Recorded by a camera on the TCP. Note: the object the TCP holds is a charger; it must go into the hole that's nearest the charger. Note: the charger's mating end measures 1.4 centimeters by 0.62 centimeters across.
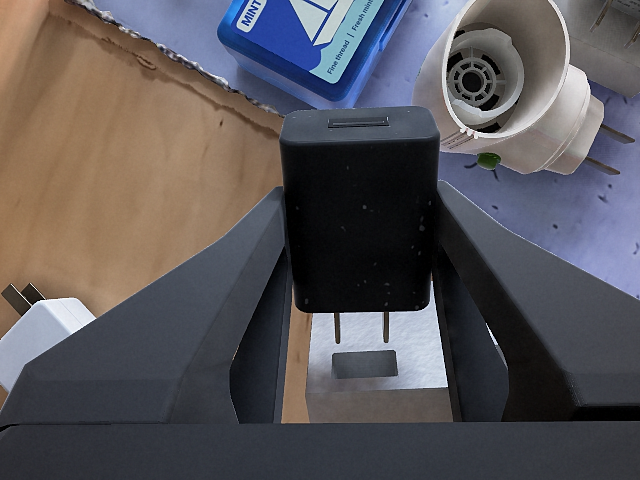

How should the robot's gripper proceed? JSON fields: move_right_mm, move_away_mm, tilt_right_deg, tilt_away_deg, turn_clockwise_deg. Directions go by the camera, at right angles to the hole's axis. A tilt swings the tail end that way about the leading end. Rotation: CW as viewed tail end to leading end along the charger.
{"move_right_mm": -0.1, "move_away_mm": 0.7, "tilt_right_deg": -3, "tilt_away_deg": 1, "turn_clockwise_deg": 1}
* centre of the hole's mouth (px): [364, 364]
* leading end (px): [361, 336]
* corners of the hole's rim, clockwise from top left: [332, 352], [395, 349], [398, 376], [331, 379]
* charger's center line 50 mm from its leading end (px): [358, 163]
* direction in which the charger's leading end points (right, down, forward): [0.05, 0.85, 0.53]
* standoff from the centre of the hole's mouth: 11 mm
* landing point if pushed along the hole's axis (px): [364, 365]
